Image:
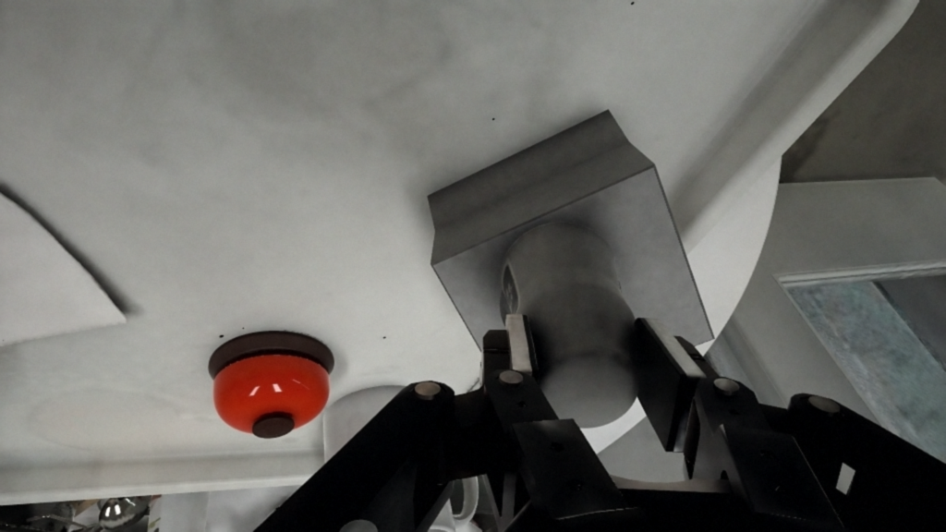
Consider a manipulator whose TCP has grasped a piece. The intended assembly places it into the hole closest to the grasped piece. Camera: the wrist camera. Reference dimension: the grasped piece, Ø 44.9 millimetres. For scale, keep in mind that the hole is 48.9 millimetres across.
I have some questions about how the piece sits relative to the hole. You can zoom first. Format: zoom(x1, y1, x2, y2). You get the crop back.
zoom(420, 110, 750, 440)
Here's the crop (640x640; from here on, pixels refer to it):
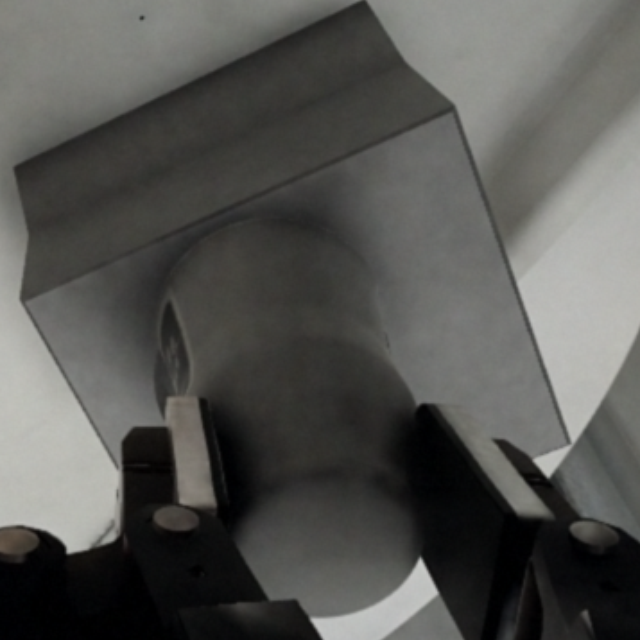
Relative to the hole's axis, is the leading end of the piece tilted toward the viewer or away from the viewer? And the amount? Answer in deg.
0.8° toward
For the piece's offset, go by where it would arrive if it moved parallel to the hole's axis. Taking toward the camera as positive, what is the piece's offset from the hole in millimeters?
13.3 mm
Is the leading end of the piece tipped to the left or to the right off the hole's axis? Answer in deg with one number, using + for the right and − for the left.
1.7
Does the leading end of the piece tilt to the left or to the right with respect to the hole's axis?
Right
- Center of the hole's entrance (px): [272, 376]
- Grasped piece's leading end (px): [267, 320]
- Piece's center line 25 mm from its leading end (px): [284, 385]
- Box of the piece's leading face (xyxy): [155, 216, 380, 414]
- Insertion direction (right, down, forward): [-0.01, -0.43, 0.90]
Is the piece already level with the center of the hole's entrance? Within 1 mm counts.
Yes
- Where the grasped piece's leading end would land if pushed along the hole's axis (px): [266, 318]
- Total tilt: 1.8°
